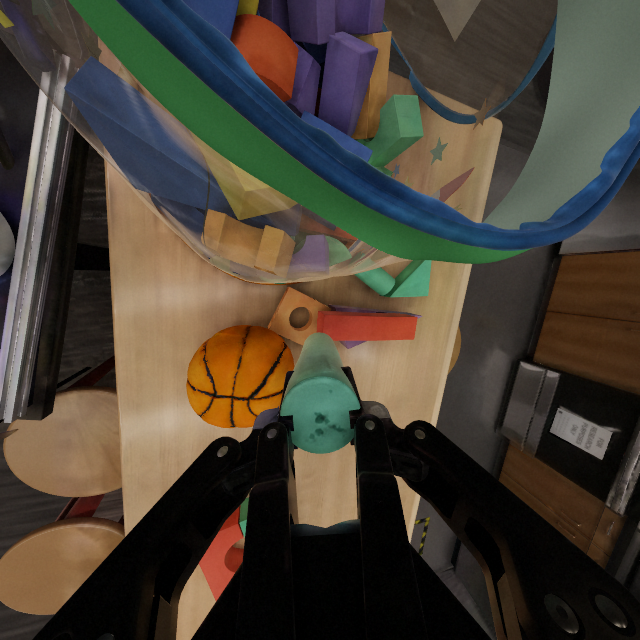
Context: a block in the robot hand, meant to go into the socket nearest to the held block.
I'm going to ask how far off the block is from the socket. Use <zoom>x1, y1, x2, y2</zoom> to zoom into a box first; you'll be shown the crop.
<zoom>240, 270, 420, 450</zoom>
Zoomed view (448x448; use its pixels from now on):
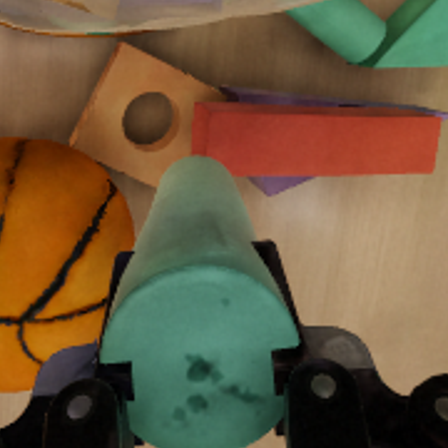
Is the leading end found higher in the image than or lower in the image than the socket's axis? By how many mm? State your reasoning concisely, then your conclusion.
Leading end at x=197, y=194, socket at x=152, y=122
Gap along the axis ≈ 94.9 mm
Pushed straight in, it lands at x=158, y=147
Its miss has a component of 25.5 px down in the image
Scale that way ≈ 1.53 px/mm
Offset = 25.5 / 1.53 = 16.7 mm
Answer: lower, 16.7 mm
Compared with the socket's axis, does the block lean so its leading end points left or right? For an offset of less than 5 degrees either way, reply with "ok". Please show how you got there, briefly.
Leading end at x=197, y=194
50 mm back along its center line: x=197, y=220
If it were straight, that would be at x=231, y=234
The difference has a component of 32.7 px left
At about 2.51 px/mm, that's 32.7 / 2.51 = 13.0 mm
Its tail end leans asin(13.0 / 50) = 15° that way, so its leading end points right
Answer: right
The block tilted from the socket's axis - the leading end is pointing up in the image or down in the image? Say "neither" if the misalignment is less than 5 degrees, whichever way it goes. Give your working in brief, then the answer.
Leading end at x=197, y=194
50 mm back along its center line: x=197, y=220
If it were straight, that would be at x=231, y=234
The difference has a component of 16.0 px up in the image
At about 2.46 px/mm, that's 16.0 / 2.46 = 6.5 mm
Its tail end leans asin(6.5 / 50) = 7° that way, so its leading end points down in the image
Answer: down
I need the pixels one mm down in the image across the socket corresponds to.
1.5
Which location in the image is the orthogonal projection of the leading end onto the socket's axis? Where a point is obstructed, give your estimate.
x=189, y=160
